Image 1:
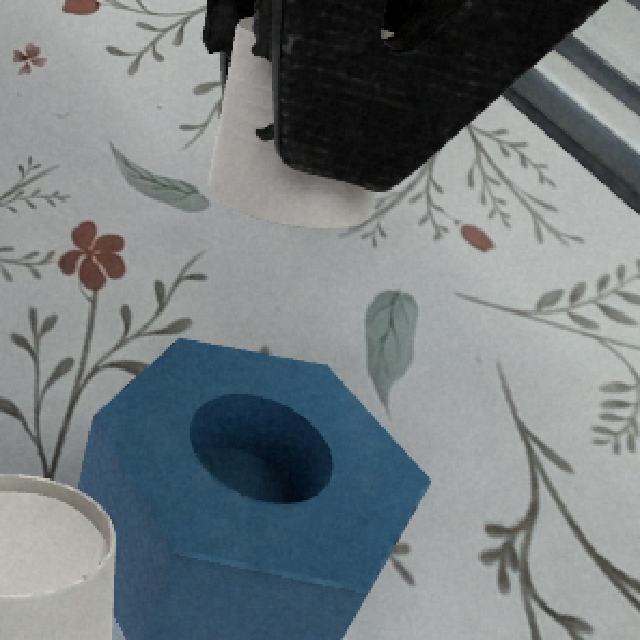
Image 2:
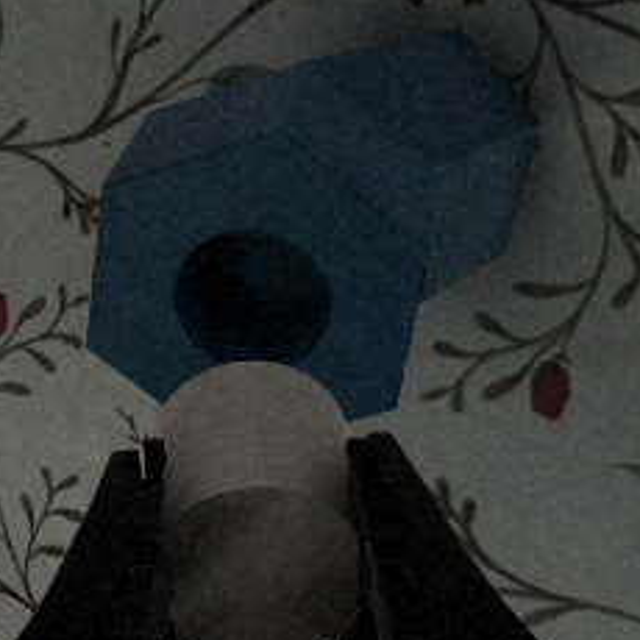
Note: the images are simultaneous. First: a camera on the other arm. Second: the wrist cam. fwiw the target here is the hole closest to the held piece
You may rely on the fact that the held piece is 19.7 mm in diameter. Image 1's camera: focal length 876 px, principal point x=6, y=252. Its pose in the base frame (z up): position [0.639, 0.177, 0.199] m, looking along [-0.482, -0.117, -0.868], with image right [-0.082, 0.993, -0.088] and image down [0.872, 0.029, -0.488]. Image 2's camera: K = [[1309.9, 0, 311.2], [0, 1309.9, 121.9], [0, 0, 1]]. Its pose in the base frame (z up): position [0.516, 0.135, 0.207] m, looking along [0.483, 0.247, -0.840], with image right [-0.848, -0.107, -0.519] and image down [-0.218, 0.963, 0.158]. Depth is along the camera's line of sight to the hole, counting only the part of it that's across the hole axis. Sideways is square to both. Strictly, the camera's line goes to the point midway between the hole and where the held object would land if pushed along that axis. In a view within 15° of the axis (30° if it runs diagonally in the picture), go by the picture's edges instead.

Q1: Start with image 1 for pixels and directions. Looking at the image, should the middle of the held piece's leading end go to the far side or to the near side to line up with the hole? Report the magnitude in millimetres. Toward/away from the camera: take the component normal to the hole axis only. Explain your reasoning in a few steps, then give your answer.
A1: Image 1: leading end at x=287, y=197, hole at x=260, y=445
Image 2: leading end at x=250, y=445, hole at x=251, y=301
Let g be the gap along the axis, d the offset away from image 1's camera, and s the offset to the right in image 1
s ≈ -7.4 mm
In image 1 it looks 29.6 mm out along the axis: 0.72 g + 0.69 d + 0.03 s = 29.6
In image 2 it looks 4.2 mm across the axis (right is positive): 0.99 d - 0.14 s = 4.2
Solving: g = 38.4 mm, d = 3.2 mm
=> near side, 3.2 mm
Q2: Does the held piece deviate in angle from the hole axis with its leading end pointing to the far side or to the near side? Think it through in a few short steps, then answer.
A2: If it were straight, the held piece would be seen about 61° from end-on
It's seen about 71° from end-on
Its back end leans 71 - 61 = 10° to the far side, so its leading end points to the near side
=> near side
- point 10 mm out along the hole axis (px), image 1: x=279, y=396
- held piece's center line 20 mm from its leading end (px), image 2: x=256, y=580
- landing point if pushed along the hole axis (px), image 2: x=297, y=267
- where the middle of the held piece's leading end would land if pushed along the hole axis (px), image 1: x=216, y=412
